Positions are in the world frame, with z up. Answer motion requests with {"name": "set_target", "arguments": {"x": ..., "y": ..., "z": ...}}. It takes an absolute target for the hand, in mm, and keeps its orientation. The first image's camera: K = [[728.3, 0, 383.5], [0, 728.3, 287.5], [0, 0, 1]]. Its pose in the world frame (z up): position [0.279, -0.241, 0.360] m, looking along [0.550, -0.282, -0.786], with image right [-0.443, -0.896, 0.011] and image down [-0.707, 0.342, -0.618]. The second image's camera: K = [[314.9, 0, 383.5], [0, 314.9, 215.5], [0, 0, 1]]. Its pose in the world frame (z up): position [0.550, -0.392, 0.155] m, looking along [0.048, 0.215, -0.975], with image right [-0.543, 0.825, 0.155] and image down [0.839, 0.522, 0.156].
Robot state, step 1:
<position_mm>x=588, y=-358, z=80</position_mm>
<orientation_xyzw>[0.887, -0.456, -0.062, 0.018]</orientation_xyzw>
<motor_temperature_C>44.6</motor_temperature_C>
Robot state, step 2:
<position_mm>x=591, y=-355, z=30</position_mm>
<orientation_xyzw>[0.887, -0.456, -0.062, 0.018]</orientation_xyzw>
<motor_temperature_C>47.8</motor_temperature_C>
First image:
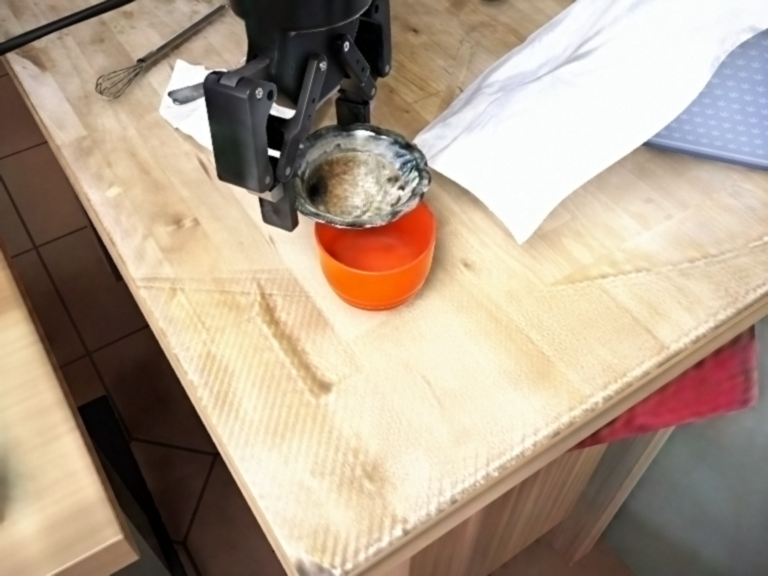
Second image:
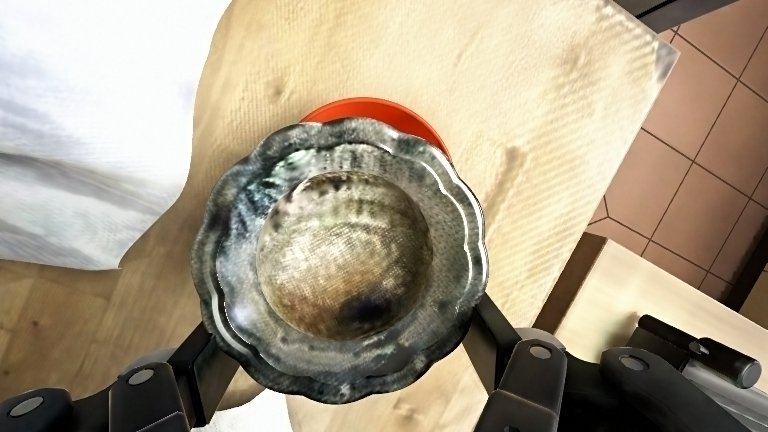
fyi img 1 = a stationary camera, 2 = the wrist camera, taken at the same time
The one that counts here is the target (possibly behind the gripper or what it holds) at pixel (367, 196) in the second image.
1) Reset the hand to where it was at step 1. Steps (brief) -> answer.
Now at x=591, y=-355, z=30
Move by x=-3, y=-3, z=50
x: 591 - 3 = 588
y: -355 - 3 = -358
z: 30 + 50 = 80
=> {"name": "set_target", "arguments": {"x": 588, "y": -358, "z": 80}}
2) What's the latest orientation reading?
[0.887, -0.456, -0.062, 0.018]
